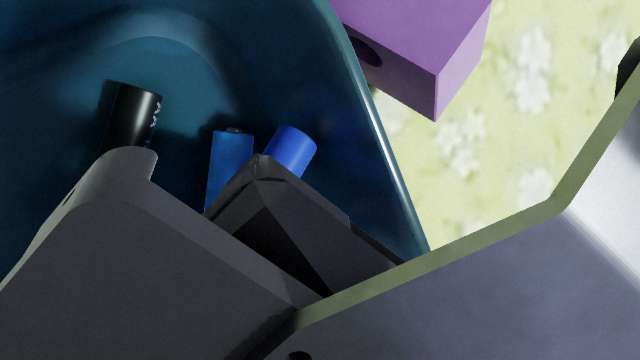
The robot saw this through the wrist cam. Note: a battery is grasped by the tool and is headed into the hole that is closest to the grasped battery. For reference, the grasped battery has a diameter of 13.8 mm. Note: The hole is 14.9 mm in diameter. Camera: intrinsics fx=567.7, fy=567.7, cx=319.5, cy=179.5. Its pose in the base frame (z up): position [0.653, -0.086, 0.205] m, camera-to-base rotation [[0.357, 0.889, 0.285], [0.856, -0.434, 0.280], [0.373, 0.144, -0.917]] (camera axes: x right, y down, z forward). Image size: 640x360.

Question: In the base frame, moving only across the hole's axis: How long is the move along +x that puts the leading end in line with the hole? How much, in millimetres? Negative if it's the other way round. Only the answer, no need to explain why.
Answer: -0.4

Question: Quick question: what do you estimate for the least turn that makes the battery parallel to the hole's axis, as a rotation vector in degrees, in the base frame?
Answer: [11, 6, -1]

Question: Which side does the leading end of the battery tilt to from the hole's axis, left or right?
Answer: Left

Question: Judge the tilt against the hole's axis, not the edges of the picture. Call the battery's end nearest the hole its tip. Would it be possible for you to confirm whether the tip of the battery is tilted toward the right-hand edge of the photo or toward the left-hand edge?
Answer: It is tilted toward the left-hand edge.

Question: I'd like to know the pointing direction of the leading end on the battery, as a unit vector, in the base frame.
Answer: [-0.47, 0.86, -0.21]

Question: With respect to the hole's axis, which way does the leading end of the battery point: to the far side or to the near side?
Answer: Far side

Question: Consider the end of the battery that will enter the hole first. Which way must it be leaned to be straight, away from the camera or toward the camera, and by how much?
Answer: Toward the camera, 11°

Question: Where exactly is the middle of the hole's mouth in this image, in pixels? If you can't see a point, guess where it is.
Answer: [363, 51]

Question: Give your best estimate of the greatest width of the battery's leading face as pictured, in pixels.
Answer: 40 px

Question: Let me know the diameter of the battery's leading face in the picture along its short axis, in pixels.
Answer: 14 px

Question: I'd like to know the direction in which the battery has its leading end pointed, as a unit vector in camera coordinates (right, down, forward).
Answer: [0.48, -0.82, 0.30]

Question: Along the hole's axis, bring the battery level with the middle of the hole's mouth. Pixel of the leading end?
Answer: [361, 53]

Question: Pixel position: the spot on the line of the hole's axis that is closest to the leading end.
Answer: [302, 133]

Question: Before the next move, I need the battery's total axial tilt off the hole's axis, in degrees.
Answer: 12°
